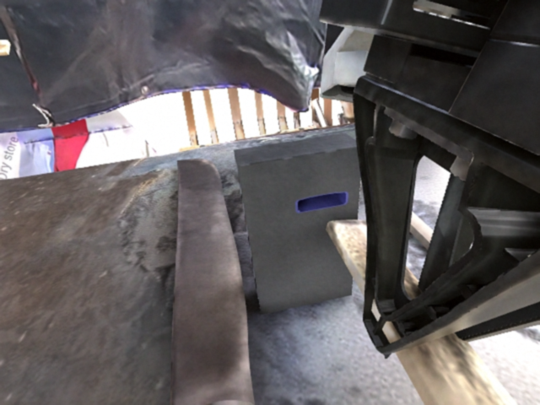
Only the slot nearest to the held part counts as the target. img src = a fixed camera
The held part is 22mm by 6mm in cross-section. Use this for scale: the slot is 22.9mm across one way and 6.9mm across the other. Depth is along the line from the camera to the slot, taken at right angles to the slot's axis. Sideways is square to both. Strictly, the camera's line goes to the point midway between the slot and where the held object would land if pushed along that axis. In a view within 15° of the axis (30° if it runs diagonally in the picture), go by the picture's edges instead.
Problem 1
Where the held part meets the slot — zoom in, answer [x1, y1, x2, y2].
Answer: [240, 105, 540, 405]
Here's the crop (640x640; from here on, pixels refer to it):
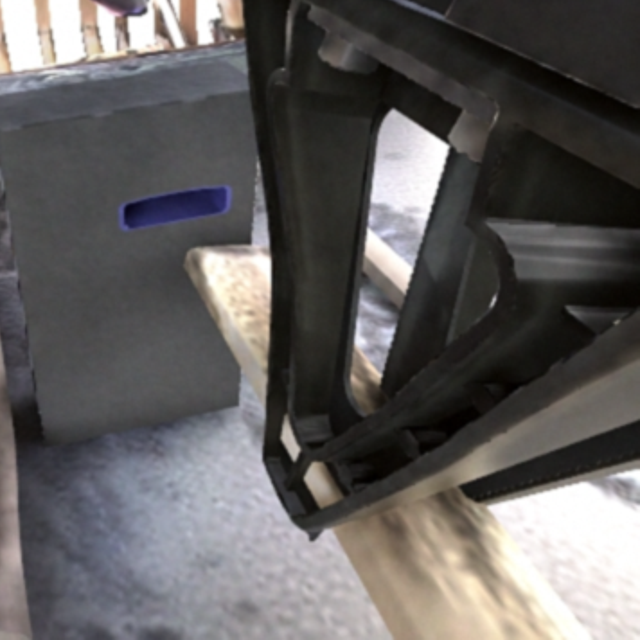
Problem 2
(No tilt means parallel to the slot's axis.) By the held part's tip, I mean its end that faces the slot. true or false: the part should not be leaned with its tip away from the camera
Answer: false
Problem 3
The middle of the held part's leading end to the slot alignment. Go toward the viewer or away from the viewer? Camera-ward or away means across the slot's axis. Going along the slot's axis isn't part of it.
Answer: Toward
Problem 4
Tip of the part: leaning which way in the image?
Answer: Right
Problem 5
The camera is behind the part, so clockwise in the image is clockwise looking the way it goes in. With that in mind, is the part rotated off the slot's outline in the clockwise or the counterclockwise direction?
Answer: It's rotated off in the clockwise direction.
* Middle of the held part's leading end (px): (232, 256)
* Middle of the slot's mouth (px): (175, 207)
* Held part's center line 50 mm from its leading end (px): (365, 452)
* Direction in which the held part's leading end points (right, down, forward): [-0.18, -0.53, 0.83]
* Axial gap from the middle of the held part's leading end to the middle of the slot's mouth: 4.9 mm
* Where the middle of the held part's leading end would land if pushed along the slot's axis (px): (223, 244)
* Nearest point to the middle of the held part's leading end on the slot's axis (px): (183, 218)
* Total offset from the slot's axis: 16.5 mm
